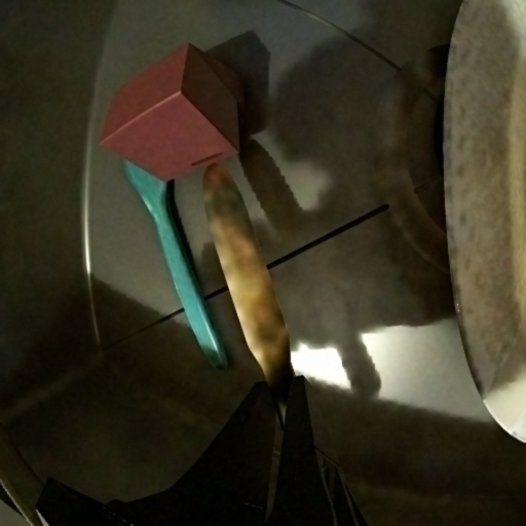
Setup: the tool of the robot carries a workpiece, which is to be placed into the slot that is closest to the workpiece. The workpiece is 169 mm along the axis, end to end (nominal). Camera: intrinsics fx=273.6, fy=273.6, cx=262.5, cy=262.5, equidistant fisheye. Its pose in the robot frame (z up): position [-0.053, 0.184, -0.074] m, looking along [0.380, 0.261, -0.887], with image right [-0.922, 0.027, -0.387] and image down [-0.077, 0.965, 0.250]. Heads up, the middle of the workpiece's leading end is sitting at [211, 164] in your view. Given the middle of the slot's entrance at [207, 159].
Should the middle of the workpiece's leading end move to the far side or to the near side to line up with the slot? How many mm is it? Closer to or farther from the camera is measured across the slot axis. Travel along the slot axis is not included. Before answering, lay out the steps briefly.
Leading end at [211, 164], slot at [207, 159]
Gap along the axis ≈ 1.1 mm
Pushed straight in, it lands at [211, 162]
Its miss has a component of 3.5 px to the far side
Scale that way ≈ 1.34 px/mm
Offset = 3.5 / 1.34 = 2.6 mm
=> near side, 2.6 mm

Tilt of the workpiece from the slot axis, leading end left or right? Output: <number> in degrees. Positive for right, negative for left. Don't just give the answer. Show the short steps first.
Leading end at [211, 164]
50 mm back along its center line: [245, 276]
If it were straight, that would be at [214, 280]
The difference has a component of 32.0 px right
At about 2.64 px/mm, that's 32.0 / 2.64 = 12.1 mm
Its back end leans asin(12.1 / 50) = 14° that way, so its leading end points left
=> -14

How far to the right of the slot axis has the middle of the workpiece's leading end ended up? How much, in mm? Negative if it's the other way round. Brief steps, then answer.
Leading end at [211, 164], slot at [207, 159]
Gap along the axis ≈ 1.1 mm
Pushed straight in, it lands at [211, 162]
Its miss has a component of 4.0 px right
Scale that way ≈ 2.34 px/mm
Offset = 4.0 / 2.34 = 1.7 mm
=> +1.7

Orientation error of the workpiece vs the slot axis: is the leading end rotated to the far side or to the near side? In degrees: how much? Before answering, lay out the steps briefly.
If it were straight, the workpiece would be seen about 55° from end-on
It's seen about 62° from end-on
Its back end leans 62 - 55 = 7° to the far side, so its leading end points to the near side
=> near side, 7 deg

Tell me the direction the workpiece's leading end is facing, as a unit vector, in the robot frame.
[0.39, -0.90, -0.20]

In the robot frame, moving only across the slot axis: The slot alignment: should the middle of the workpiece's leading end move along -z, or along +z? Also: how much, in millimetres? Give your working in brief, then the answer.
Move right ≈ -1.7 mm, along [-0.83, 0.03, -0.56]
Move to the far side ≈ -2.6 mm, along [0.50, 0.48, -0.72]
z: -1.7 × -0.56 + -2.6 × -0.72 = 2.8 mm
=> +z, 2.8 mm

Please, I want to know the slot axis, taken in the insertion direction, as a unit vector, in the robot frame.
[0.24, -0.88, -0.42]

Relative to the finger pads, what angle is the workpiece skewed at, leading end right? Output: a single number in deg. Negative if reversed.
0

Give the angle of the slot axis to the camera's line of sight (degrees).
54 deg

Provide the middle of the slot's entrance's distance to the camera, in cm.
11.9 cm

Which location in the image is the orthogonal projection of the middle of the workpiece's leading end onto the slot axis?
[207, 161]
